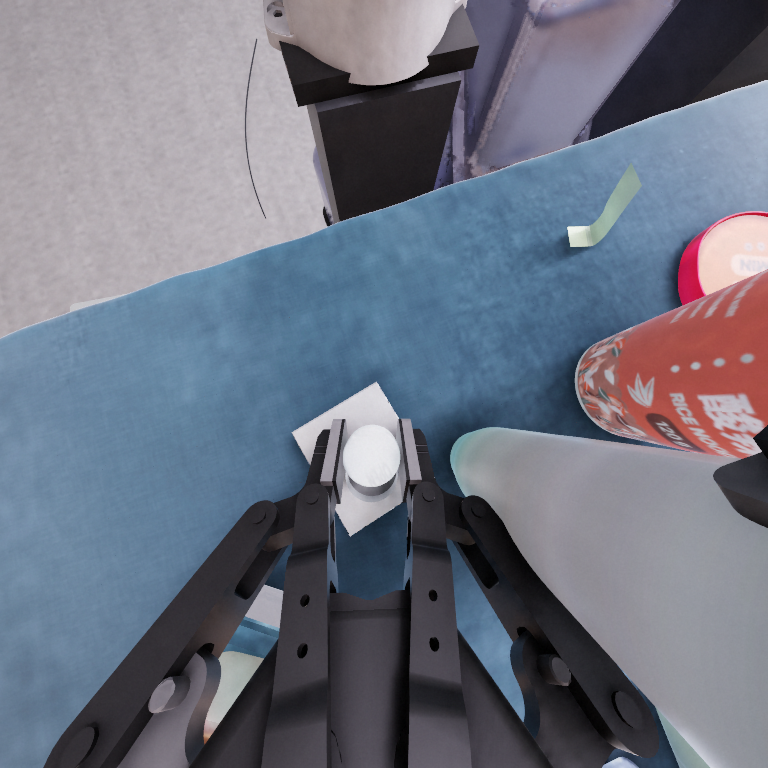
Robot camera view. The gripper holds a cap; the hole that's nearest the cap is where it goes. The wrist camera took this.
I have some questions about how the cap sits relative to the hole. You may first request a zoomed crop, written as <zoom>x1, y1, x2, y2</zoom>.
<zoom>280, 360, 460, 540</zoom>
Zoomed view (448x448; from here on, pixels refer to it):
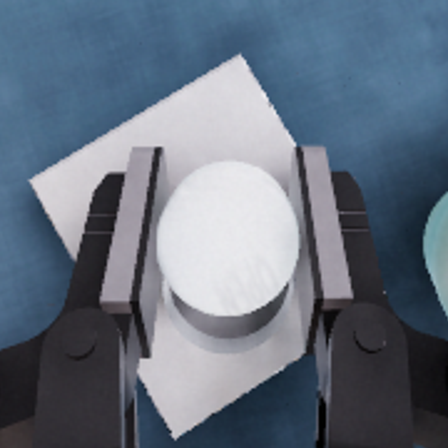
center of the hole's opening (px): (228, 286)
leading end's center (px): (228, 226)
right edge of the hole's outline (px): (292, 285)
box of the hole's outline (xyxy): [163, 220, 292, 354]
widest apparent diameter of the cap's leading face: 133 px
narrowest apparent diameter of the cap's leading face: 128 px
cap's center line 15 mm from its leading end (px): (228, 240)
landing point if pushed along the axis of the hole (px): (230, 216)
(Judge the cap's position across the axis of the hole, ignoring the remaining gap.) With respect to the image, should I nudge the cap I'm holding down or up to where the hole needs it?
down
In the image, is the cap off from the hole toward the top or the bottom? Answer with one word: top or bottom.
top
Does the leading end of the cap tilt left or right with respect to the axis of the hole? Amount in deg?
left, 1.0 degrees
